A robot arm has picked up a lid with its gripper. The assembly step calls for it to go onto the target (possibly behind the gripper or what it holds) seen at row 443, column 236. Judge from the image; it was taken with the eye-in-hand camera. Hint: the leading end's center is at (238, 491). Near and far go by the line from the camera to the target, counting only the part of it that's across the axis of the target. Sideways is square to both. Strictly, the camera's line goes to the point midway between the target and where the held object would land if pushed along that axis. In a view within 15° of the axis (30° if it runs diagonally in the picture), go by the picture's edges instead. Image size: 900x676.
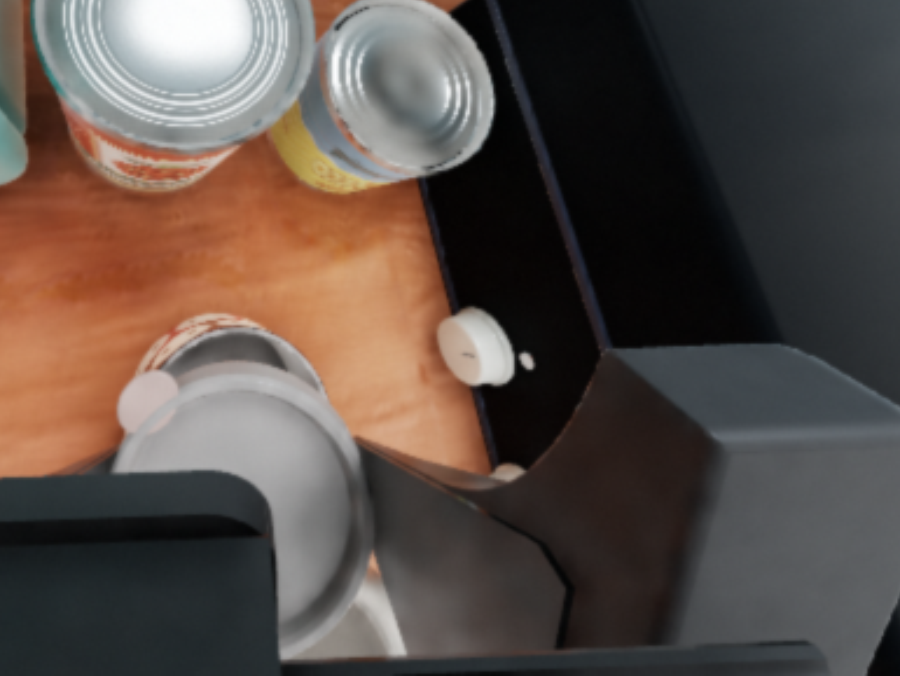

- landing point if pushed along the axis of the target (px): (228, 472)

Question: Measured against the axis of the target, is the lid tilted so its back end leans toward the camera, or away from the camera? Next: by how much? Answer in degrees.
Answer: away, 2 deg

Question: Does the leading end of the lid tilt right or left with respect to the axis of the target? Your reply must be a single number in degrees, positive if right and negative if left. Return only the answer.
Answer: +18

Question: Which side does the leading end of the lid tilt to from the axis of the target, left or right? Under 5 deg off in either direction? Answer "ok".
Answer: right
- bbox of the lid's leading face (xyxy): [113, 360, 365, 629]
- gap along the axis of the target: 11.0 mm

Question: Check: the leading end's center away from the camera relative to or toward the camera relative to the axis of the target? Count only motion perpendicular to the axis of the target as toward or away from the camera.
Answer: away
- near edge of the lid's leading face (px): (172, 378)
